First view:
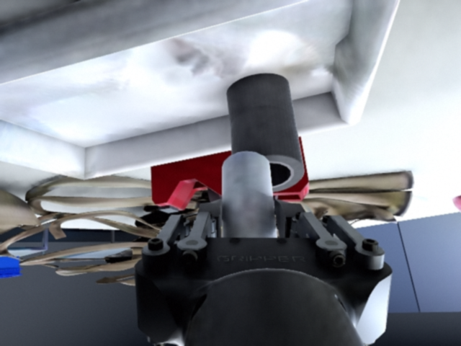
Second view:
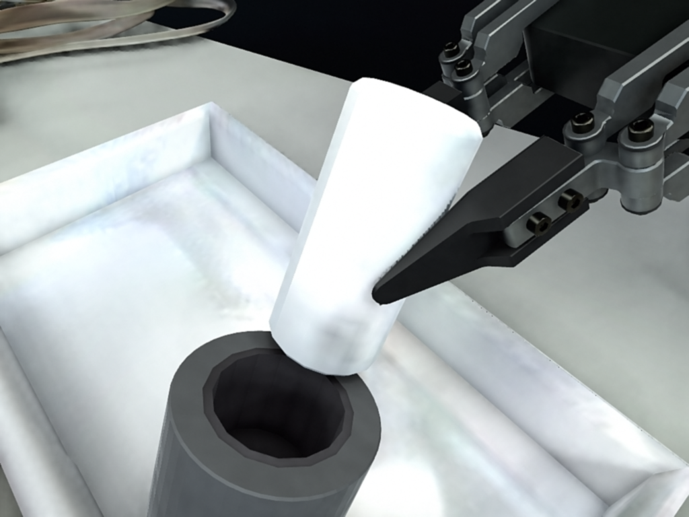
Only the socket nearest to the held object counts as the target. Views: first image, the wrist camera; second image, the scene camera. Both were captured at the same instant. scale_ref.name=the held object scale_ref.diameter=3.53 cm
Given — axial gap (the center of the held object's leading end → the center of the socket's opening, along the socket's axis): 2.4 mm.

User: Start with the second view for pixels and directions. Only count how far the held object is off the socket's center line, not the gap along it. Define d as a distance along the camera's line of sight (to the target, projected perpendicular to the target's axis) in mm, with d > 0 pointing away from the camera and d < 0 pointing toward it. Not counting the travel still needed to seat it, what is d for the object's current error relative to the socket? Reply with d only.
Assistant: 28
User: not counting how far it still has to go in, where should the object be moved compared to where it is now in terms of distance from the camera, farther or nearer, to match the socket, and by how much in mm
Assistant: nearer, 28 mm
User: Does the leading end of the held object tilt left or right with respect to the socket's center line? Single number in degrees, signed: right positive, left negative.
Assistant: -1.9
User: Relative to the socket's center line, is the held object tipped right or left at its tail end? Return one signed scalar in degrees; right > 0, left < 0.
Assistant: +1.9
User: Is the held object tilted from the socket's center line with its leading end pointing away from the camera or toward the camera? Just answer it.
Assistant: Toward
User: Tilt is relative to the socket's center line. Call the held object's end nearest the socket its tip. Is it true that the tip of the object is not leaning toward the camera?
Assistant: No
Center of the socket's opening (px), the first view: (268, 175)
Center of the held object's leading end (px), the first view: (245, 164)
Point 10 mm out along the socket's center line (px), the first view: (269, 186)
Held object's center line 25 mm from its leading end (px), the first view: (247, 192)
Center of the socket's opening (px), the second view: (280, 400)
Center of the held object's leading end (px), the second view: (321, 340)
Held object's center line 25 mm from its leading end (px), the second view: (348, 275)
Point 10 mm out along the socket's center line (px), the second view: (289, 374)
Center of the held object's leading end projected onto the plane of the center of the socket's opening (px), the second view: (319, 345)
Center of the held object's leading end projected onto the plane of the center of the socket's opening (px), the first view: (245, 161)
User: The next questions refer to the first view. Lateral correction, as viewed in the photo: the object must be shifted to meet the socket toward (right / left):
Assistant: Right
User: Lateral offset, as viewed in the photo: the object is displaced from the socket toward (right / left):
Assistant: Left
